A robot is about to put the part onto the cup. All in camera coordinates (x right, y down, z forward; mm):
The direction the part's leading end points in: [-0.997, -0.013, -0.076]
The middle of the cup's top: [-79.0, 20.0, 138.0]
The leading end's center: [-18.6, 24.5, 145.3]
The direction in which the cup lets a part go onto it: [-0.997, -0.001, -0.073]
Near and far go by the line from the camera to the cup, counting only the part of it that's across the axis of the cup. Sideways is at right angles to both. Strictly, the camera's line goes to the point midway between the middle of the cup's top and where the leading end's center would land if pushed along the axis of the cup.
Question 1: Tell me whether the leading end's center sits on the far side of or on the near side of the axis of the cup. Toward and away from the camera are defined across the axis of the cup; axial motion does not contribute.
Far side
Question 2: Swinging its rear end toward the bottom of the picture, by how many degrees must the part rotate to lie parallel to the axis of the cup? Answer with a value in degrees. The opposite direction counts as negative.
-0.7
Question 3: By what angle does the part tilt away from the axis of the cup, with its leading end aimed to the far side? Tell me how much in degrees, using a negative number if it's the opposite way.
-0.3
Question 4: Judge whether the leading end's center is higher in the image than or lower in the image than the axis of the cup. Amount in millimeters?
4.0 mm lower
